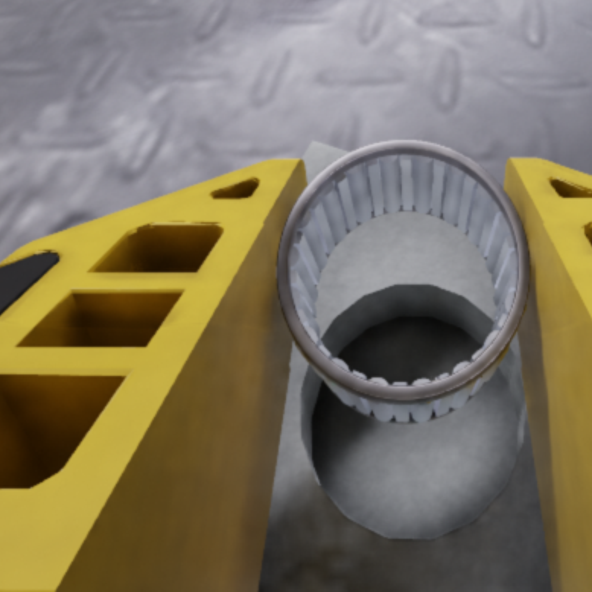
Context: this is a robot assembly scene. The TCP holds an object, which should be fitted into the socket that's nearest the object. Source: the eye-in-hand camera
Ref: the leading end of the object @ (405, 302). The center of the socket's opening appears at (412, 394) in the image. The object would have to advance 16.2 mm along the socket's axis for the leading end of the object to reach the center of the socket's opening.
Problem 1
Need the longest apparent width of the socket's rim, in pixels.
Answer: 257 px
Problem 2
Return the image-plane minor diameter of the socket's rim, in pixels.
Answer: 224 px
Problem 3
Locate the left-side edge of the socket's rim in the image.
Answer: (299, 404)
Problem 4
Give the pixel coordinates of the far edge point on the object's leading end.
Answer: (398, 203)
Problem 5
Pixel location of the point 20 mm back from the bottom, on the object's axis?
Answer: (403, 259)
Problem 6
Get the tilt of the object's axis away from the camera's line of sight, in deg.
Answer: 15°
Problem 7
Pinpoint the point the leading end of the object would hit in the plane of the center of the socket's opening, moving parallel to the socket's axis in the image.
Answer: (408, 345)
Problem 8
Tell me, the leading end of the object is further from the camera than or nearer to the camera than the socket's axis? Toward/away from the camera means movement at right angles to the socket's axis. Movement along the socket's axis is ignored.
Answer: Further
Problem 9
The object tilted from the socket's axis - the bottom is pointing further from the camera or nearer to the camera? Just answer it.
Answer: Further
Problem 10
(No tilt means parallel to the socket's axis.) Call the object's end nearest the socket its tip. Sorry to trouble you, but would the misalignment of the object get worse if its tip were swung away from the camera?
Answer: Yes
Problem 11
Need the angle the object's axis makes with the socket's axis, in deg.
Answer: 10°
